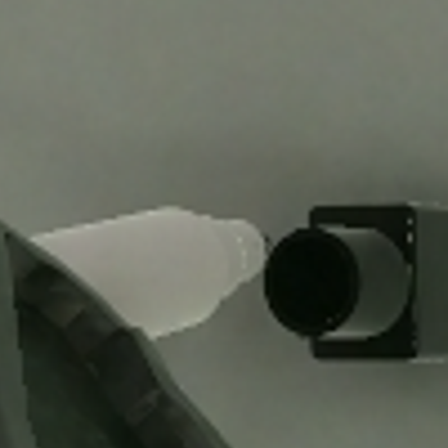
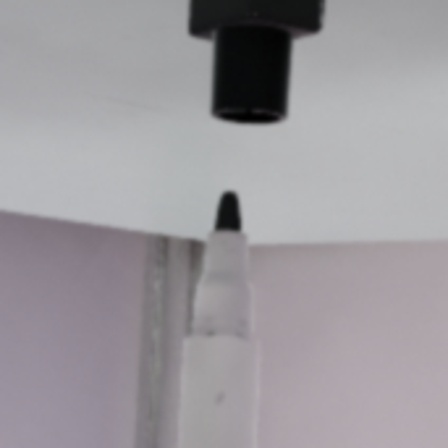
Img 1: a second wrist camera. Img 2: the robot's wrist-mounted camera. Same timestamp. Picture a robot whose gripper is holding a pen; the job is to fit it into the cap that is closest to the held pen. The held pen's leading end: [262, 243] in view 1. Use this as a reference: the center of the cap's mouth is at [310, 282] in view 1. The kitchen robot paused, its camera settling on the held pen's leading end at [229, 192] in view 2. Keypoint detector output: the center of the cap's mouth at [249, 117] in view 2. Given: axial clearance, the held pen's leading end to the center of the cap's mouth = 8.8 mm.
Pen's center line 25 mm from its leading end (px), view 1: [137, 277]
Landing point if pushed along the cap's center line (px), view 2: [233, 120]
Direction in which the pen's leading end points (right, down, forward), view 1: [0.43, 0.01, 0.90]

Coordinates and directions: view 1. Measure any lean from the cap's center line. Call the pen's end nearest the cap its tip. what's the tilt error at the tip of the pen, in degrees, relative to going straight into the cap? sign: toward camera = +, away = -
-5°
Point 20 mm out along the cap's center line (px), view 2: [240, 285]

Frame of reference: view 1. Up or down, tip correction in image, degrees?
Down 6°
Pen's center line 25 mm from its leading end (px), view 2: [219, 398]

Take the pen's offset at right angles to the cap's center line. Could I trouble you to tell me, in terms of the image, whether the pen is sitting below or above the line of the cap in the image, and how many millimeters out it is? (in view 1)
Above, 3.1 mm

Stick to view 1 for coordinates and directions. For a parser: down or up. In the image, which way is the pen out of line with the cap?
up
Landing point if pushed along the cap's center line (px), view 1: [309, 245]
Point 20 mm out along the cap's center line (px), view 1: [198, 281]
